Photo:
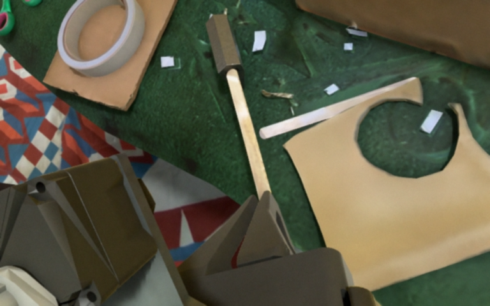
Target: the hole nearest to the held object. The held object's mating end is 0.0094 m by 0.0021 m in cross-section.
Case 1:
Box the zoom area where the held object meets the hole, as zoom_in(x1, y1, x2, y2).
zoom_in(170, 30, 270, 130)
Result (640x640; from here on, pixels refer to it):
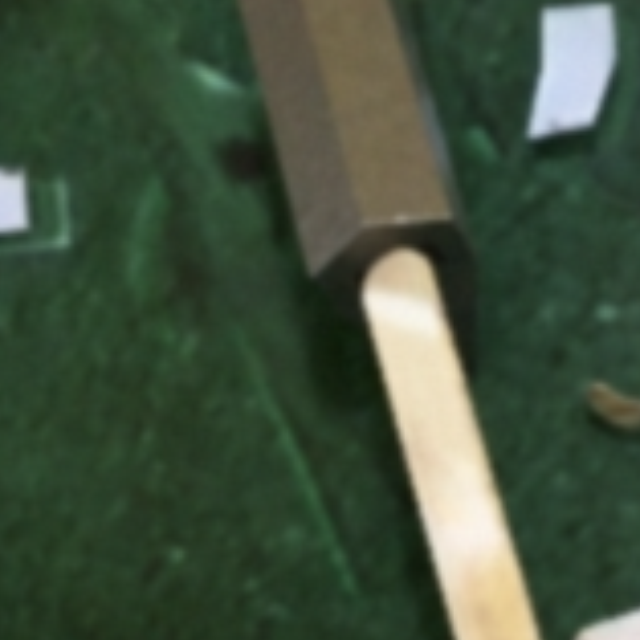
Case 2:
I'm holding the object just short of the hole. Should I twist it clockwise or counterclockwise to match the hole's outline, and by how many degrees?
Clockwise, 19 degrees.
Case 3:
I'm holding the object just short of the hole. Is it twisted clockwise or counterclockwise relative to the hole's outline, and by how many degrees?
Counterclockwise, 19 degrees.
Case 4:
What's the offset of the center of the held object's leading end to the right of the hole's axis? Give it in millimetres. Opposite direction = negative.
0
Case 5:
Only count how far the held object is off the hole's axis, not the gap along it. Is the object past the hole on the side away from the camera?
No
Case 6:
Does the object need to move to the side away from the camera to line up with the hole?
Yes
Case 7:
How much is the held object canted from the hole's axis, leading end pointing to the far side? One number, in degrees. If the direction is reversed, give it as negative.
1
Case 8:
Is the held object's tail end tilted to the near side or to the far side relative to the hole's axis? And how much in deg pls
Near side, 1°
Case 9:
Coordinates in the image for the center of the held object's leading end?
(390, 259)
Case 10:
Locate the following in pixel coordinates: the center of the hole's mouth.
(395, 270)
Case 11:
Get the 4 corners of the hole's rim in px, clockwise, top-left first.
(346, 279), (433, 242), (445, 260), (359, 296)
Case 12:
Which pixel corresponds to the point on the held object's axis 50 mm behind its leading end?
(489, 631)
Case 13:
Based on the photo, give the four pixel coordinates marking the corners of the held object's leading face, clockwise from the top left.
(361, 273), (408, 240), (419, 246), (372, 279)
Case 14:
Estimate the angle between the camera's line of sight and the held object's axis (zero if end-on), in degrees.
55°
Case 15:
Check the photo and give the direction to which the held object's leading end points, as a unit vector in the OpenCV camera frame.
[-0.24, -0.91, 0.33]
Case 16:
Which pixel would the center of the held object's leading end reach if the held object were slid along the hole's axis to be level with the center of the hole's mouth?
(385, 244)
